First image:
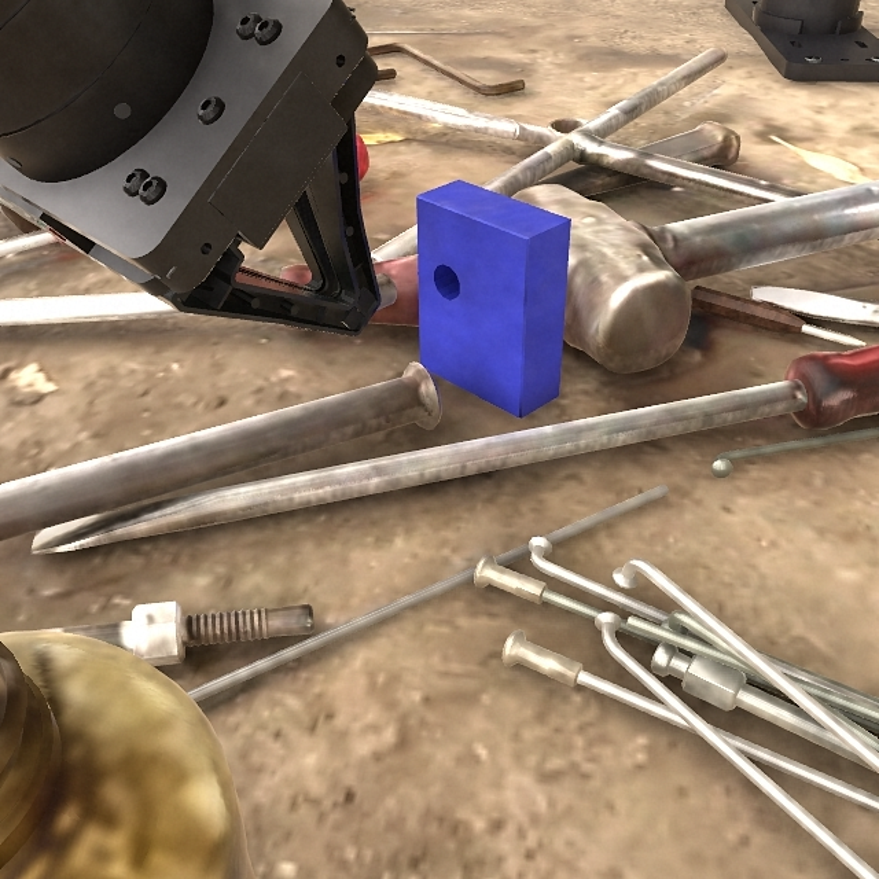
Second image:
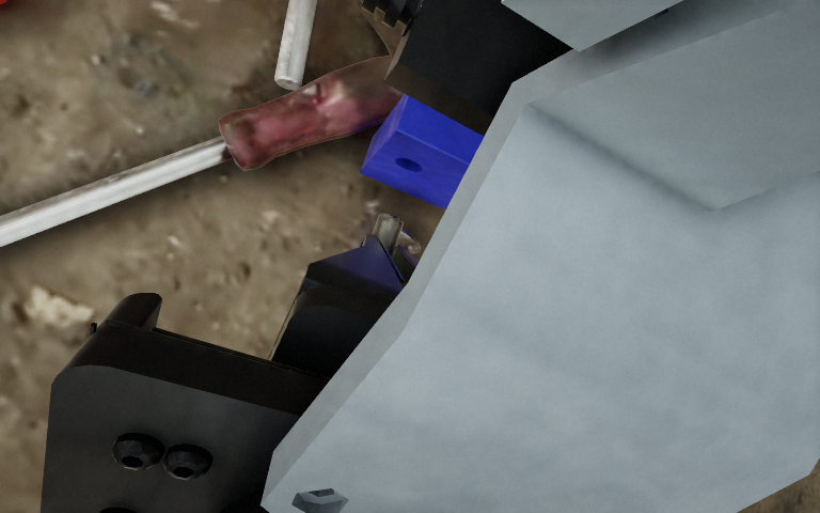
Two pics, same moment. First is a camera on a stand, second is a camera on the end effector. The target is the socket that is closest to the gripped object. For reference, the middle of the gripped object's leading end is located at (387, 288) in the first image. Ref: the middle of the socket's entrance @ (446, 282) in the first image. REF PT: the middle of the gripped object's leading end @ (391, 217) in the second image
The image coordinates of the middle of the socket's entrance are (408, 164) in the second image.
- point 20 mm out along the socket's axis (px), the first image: (400, 303)
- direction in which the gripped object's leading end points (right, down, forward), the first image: [0.72, -0.40, 0.57]
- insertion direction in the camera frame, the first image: [0.71, -0.41, 0.57]
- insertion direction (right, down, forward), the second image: [0.32, -0.94, 0.15]
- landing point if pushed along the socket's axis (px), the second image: (412, 159)
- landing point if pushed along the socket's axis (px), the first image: (444, 262)

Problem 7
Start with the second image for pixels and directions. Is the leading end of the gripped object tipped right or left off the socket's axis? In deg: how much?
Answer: 1° right

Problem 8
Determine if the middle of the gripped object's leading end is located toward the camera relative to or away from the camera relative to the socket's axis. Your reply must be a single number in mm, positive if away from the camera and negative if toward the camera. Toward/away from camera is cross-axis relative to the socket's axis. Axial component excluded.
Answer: -6.6
